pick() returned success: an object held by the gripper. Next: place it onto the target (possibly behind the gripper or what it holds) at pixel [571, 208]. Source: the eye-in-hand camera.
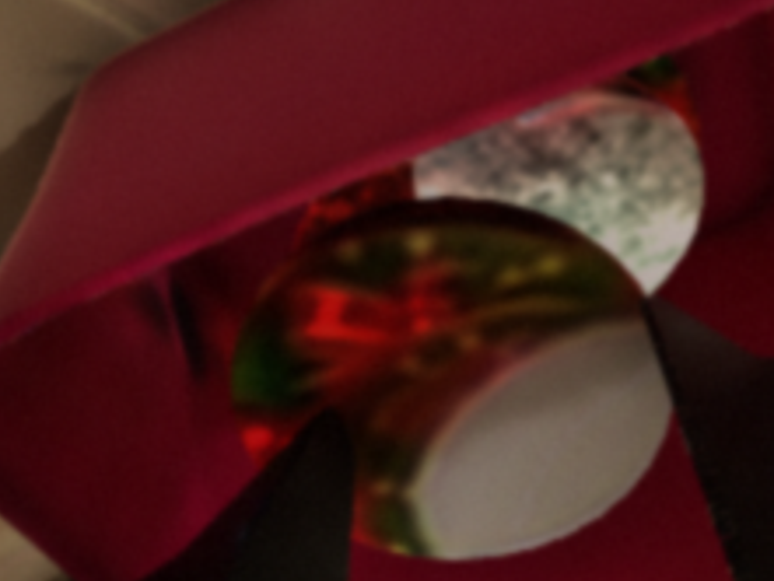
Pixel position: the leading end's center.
(450, 383)
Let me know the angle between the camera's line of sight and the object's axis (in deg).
41.3°
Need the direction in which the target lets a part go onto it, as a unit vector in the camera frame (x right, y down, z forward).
[-0.19, -0.48, 0.85]
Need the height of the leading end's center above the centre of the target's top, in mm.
28 mm
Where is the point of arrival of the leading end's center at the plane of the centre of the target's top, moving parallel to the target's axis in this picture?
(412, 237)
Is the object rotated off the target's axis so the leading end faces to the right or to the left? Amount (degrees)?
right, 9.3°
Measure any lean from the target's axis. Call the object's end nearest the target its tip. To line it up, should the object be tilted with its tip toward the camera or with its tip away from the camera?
Tilt it 10.1° with its tip toward the camera.
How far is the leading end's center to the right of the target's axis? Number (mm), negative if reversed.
-24
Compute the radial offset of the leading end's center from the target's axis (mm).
25 mm
